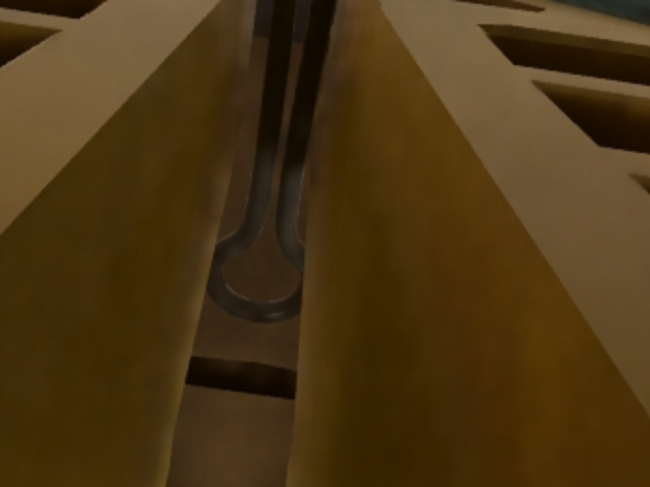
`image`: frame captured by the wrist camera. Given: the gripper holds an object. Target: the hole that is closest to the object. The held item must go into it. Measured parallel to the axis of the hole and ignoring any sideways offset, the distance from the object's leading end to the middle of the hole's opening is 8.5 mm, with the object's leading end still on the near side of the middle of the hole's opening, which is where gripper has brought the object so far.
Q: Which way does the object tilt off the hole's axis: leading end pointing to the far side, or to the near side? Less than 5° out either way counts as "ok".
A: ok
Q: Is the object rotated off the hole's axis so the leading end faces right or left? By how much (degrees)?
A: left, 1°
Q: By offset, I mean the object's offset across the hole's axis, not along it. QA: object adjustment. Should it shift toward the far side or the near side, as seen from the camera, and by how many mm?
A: Far side, 2.8 mm
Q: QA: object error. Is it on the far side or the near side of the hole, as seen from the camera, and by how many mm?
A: Near side, 2.8 mm
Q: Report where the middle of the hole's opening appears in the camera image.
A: (242, 376)
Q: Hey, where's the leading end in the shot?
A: (254, 320)
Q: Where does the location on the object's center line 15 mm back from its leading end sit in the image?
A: (280, 149)
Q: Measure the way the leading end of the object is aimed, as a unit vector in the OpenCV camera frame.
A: [-0.12, 0.87, 0.47]
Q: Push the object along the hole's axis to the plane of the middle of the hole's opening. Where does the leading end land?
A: (242, 406)
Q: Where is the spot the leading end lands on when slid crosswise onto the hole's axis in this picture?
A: (253, 291)
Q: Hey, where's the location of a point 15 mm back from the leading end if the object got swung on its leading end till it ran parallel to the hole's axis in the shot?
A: (277, 148)
